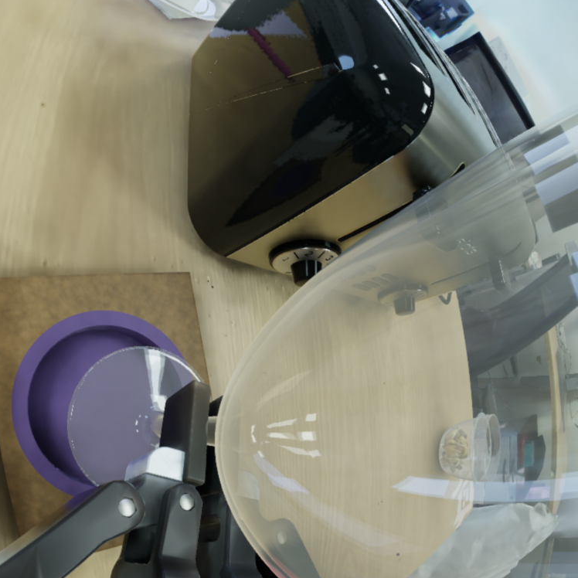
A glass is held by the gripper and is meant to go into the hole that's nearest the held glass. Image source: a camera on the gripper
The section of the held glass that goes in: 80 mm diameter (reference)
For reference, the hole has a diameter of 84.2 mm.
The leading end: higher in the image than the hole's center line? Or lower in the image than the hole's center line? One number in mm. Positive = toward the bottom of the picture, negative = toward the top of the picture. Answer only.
7.1
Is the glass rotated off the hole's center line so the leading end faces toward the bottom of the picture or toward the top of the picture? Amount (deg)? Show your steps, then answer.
Leading end at (146, 424)
50 mm back along its center line: (195, 429)
If it were straight, that would be at (196, 431)
The difference has a component of 1.3 px toward the top of the picture
At about 2.57 px/mm, that's 1.3 / 2.57 = 0.5 mm
Its rear end leans asin(0.5 / 50) = 1° that way, so its leading end points toward the bottom of the picture
Answer: Down, 1°
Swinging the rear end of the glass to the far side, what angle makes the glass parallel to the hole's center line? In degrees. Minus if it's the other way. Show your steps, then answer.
If it were straight, the glass would be seen about 23° from end-on
It's seen about 22° from end-on
Its rear end leans 23 - 22 = 1° to the near side, so its leading end points to the far side
Answer: 1
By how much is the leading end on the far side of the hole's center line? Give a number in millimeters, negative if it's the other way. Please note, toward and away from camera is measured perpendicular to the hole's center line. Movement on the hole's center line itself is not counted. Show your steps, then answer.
Leading end at (146, 424), hole at (111, 406)
Gap along the axis ≈ 7.4 mm
Pushed straight in, it lands at (141, 423)
Its miss has a component of 31.4 px to the far side
Scale that way ≈ 1.85 px/mm
Offset = 31.4 / 1.85 = 17.0 mm
Answer: 17.0
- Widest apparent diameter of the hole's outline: 163 px
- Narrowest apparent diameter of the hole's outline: 156 px
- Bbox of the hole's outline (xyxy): [27, 325, 184, 487]
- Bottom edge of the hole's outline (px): (103, 487)
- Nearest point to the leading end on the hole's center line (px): (115, 407)
